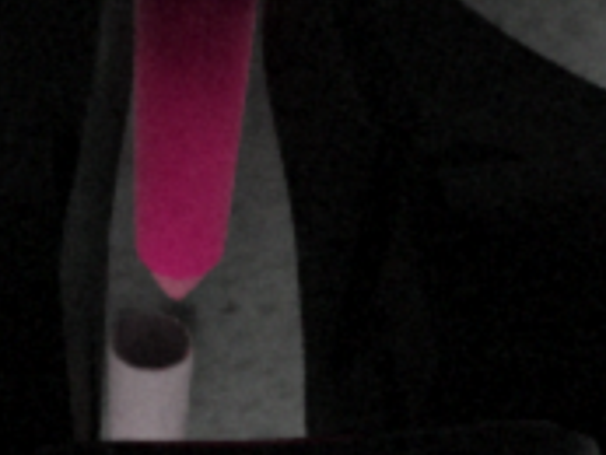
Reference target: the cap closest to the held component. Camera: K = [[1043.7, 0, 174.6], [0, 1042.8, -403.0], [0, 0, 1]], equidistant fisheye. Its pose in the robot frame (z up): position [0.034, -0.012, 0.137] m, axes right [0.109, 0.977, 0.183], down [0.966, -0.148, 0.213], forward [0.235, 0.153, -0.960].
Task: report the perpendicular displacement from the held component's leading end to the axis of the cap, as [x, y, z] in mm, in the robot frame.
[-0.8, -5.1, 3.9]

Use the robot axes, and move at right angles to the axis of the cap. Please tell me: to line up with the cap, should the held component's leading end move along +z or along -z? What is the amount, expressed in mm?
+z, 3.9 mm

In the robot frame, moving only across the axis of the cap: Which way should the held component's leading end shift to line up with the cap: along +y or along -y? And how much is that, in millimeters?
-y, 5.1 mm

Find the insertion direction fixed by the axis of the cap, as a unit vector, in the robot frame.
[0.99, -0.15, 0.00]

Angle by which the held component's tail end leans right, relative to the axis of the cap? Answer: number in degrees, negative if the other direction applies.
-0.1

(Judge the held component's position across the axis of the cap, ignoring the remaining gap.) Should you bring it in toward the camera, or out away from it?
In toward the camera

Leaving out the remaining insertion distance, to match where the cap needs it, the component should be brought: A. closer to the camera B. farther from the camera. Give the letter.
A

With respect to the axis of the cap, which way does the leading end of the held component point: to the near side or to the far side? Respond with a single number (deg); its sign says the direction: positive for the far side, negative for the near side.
+14.8

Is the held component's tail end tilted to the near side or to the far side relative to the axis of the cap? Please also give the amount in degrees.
Near side, 14.8°
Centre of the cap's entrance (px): [151, 341]
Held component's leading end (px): [176, 293]
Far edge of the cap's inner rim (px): [153, 314]
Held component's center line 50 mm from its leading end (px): [185, 162]
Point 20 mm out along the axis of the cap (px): [154, 278]
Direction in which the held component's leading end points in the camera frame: [-0.03, 0.89, 0.45]
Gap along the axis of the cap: 10.0 mm
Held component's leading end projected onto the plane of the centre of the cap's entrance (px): [174, 323]
